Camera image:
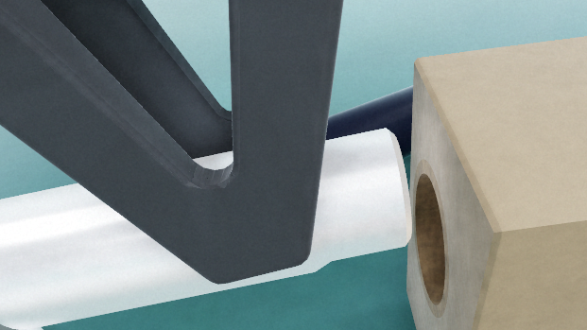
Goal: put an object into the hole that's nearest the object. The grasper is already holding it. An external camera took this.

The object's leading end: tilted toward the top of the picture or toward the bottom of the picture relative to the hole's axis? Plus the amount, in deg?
4 degrees up
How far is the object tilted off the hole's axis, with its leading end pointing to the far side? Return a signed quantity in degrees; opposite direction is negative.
-2
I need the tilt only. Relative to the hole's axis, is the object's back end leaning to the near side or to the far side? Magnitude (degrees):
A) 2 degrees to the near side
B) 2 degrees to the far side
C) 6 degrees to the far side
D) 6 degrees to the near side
B
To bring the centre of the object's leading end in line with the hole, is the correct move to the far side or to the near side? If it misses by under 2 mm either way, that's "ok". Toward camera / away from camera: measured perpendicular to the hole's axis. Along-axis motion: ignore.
far side
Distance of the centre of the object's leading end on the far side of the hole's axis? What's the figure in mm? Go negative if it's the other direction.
-3
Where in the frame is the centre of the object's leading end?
(400, 188)
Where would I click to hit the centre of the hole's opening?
(428, 241)
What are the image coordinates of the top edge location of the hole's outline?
(422, 173)
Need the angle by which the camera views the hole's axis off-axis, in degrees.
78
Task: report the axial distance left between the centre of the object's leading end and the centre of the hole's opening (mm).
4
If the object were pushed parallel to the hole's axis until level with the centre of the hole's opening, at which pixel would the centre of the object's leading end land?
(426, 184)
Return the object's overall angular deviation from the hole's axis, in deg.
4
